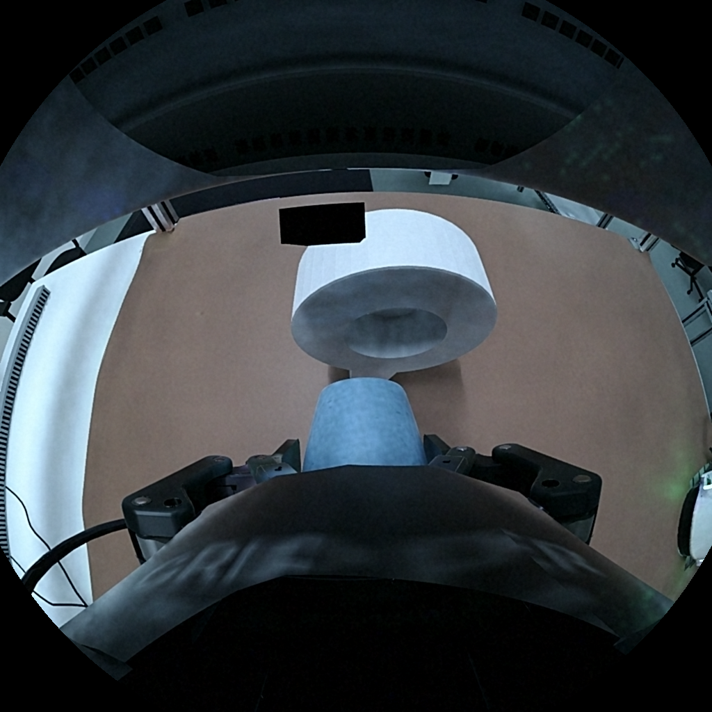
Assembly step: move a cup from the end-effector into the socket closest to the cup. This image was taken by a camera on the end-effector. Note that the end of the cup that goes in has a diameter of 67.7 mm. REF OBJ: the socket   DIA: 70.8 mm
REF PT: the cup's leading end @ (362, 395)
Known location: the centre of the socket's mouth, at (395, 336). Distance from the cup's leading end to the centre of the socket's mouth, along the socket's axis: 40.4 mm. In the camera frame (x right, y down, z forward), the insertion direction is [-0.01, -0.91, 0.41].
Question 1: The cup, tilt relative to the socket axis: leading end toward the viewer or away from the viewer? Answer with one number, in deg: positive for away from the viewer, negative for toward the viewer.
+7
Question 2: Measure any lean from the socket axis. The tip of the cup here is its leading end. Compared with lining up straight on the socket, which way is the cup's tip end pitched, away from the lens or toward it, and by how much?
Away from the lens, 7°
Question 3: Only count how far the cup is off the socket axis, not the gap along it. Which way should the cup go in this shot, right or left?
It should go right.
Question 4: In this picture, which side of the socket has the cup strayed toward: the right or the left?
It has strayed toward the left.
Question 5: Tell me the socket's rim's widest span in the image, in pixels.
104 px
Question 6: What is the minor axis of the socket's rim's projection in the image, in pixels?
50 px
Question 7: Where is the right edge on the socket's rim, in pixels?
(446, 334)
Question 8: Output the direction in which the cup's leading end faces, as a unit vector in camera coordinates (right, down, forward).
[-0.03, -0.85, 0.52]
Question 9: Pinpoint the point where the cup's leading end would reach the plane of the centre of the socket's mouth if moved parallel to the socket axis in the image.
(360, 337)
